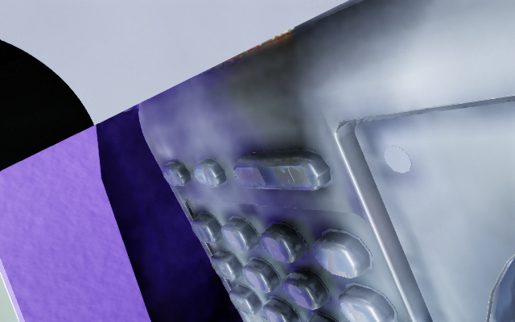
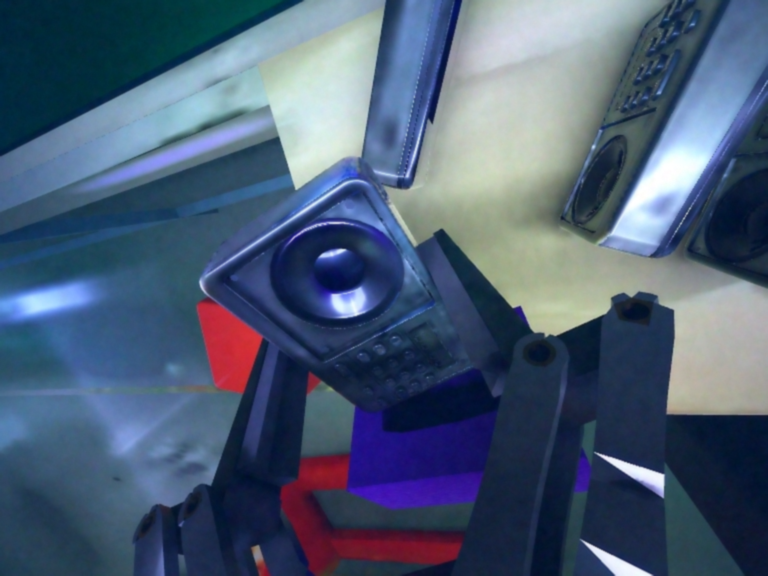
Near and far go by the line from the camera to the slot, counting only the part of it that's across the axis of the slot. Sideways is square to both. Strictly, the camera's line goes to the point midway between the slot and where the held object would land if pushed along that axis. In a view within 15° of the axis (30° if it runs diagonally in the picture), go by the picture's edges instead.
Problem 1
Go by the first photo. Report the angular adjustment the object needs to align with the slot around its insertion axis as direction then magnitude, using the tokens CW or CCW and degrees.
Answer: CW 11
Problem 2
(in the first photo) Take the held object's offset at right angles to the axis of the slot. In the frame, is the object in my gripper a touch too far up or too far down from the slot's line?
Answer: up
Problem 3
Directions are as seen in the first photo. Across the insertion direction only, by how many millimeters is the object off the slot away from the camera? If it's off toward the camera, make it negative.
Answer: +4.0 mm
